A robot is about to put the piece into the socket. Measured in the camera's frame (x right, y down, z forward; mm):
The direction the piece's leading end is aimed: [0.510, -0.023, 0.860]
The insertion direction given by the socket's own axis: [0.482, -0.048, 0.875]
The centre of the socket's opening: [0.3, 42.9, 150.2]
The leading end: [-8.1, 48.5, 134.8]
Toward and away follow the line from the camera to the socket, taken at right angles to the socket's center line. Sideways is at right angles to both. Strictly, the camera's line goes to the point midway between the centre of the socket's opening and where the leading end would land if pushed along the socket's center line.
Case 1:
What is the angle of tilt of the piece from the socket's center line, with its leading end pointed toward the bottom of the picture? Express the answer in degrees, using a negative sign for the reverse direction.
2

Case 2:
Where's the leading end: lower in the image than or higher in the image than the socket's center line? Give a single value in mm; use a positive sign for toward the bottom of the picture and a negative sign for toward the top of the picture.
3.9

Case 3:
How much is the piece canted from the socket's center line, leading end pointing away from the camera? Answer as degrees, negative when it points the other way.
-1
